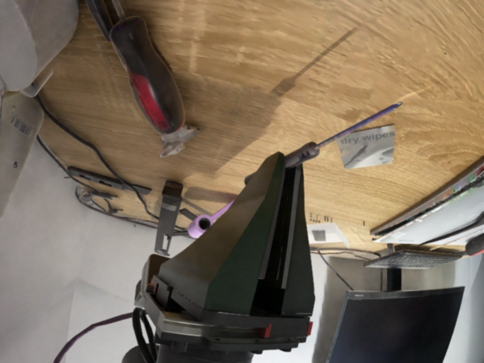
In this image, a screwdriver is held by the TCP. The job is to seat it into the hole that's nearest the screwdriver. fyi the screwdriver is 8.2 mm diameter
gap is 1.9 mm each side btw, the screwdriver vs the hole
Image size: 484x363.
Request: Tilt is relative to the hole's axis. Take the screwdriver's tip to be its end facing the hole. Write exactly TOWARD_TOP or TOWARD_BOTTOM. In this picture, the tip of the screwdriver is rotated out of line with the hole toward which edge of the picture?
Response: TOWARD_TOP

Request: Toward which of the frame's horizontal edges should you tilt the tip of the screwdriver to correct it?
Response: Toward the bottom edge

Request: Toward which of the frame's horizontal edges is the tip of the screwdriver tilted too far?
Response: Toward the top edge

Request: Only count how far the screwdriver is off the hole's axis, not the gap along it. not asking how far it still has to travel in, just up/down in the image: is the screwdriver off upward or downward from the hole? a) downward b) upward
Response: b

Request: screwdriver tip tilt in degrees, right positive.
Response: -8

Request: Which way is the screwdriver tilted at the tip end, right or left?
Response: Left

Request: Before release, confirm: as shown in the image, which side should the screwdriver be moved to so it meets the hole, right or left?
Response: Right

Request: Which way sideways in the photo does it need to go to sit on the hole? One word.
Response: right
